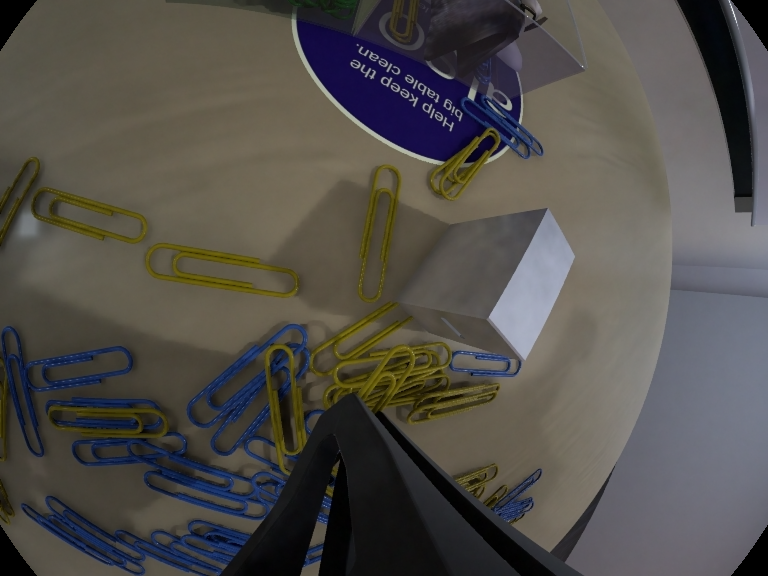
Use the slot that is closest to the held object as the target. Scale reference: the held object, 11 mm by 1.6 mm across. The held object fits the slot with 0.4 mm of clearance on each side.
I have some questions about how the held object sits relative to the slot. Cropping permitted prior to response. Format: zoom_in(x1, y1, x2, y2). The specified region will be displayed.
zoom_in(340, 240, 520, 420)
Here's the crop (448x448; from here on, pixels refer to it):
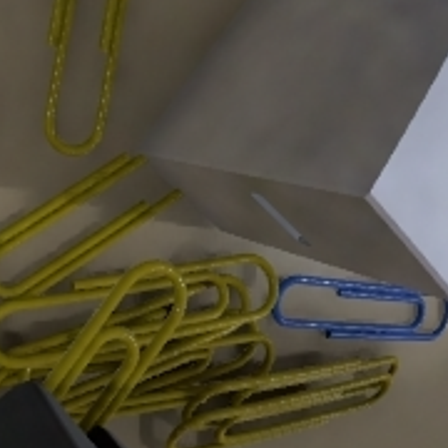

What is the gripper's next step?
Turn the held object 5° counterclockwise, as seen from its tail end. Move the held object 7.5 mm right and 0.7 mm farther from the camera. Then slide it straight in.

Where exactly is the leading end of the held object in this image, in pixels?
(174, 267)

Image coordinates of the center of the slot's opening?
(281, 220)

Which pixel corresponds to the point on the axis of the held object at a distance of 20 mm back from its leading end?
(77, 401)

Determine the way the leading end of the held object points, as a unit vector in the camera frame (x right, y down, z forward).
[0.59, -0.77, 0.25]

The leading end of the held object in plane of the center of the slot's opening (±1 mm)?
no

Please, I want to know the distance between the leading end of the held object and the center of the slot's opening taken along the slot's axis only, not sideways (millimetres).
12.5 mm

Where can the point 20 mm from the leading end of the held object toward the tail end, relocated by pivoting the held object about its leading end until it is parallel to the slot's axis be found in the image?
(77, 400)

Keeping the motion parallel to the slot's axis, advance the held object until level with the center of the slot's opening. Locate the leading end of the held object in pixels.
(232, 185)
